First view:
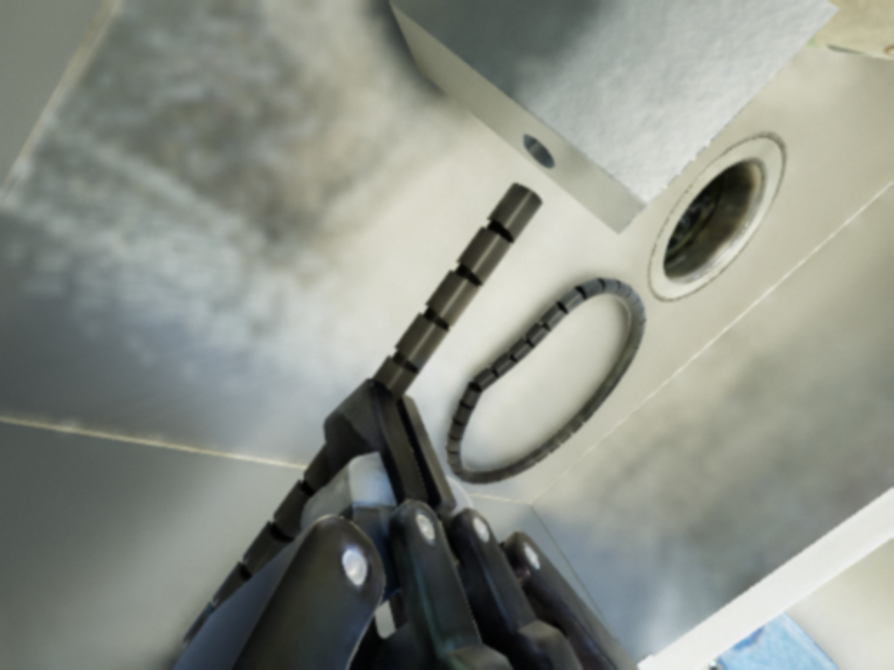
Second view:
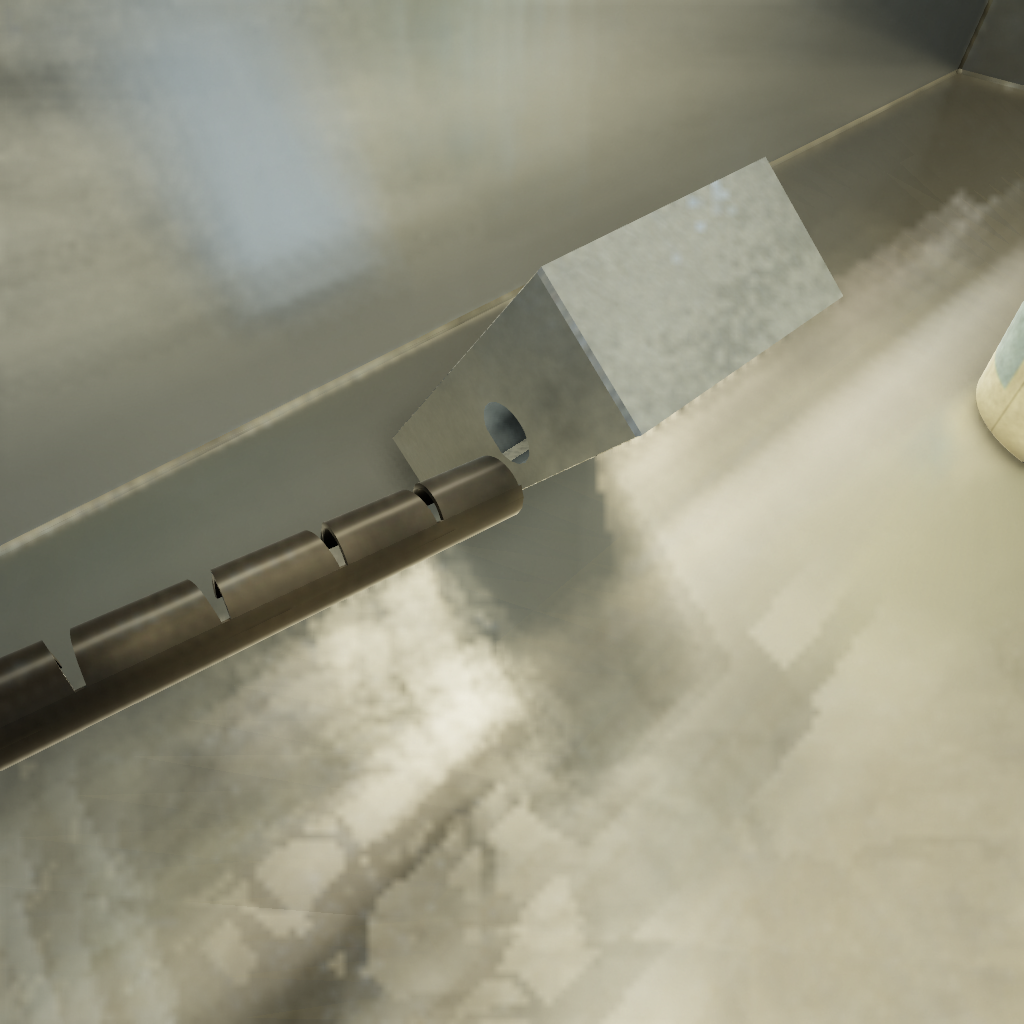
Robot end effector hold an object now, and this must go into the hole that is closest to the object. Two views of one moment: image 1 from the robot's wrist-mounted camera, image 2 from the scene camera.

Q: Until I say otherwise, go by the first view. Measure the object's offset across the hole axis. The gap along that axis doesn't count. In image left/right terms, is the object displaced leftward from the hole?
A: No

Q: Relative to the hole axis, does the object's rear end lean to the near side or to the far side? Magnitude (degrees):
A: Near side, 10 degrees

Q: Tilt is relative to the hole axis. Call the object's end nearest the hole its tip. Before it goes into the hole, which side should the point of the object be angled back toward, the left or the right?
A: It should be angled back toward the right.

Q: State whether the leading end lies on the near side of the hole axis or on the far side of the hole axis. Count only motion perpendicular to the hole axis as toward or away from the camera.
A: Far side

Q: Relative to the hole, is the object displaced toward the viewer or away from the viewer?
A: Away from the viewer
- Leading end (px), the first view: [529, 191]
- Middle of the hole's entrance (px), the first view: [538, 152]
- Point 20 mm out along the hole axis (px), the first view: [487, 209]
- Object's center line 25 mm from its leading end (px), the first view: [478, 261]
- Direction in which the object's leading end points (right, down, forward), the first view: [0.59, -0.81, -0.03]
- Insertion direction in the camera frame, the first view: [0.67, -0.72, -0.18]
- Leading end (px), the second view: [502, 484]
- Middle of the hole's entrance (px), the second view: [506, 433]
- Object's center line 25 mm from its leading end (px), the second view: [366, 545]
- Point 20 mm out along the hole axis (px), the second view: [409, 492]
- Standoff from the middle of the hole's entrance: 7.3 mm
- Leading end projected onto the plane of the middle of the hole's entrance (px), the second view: [535, 462]
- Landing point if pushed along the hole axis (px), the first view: [547, 171]

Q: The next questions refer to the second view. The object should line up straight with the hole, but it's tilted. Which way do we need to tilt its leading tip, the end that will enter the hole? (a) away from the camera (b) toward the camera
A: b

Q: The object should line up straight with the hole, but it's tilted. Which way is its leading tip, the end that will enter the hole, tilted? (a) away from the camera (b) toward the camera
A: a
